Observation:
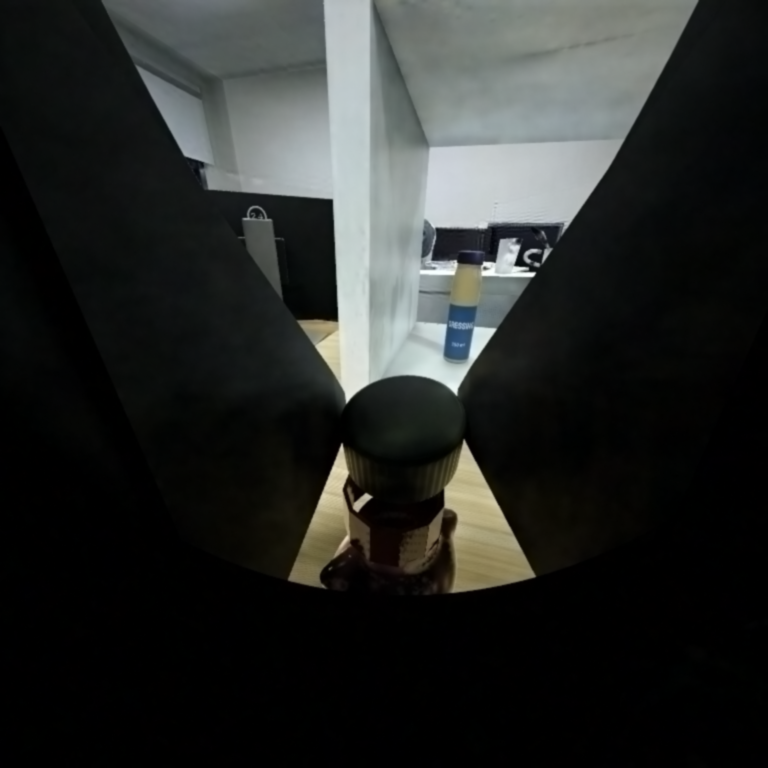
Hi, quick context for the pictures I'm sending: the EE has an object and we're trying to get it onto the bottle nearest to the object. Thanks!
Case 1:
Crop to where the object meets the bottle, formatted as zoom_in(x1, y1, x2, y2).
zoom_in(240, 330, 460, 550)
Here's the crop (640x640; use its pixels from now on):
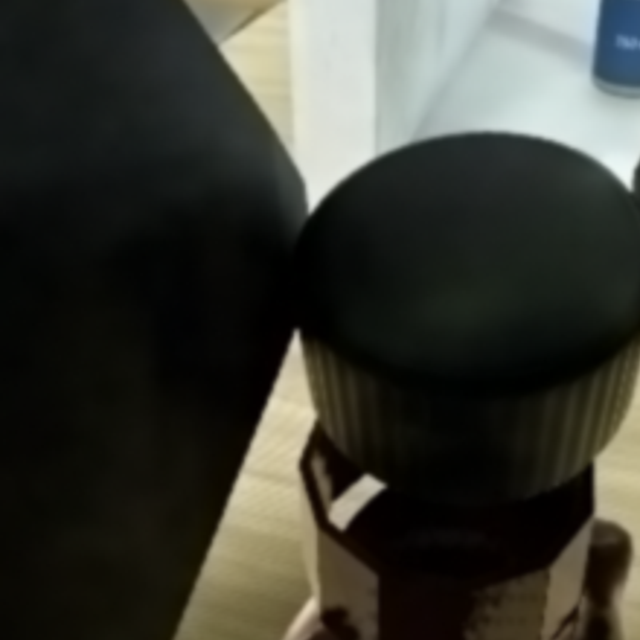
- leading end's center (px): (471, 348)
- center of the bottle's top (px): (447, 456)
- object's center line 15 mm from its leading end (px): (469, 265)
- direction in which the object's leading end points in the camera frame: [0.05, 0.74, 0.67]
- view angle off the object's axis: 35°
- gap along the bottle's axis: 9.3 mm
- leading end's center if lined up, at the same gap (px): (451, 393)
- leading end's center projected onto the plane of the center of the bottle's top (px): (467, 408)

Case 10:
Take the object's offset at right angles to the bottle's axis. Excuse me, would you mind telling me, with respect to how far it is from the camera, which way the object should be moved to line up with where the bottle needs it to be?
Nearer the camera

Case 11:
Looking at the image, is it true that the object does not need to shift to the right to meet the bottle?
Yes

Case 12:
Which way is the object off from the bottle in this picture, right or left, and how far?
Right, 1.9 mm

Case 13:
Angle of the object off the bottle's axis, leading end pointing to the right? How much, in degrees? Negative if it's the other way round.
+3

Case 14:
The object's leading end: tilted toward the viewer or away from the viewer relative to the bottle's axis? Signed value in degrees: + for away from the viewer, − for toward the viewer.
+16

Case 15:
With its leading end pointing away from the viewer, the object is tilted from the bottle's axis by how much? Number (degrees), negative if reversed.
+16
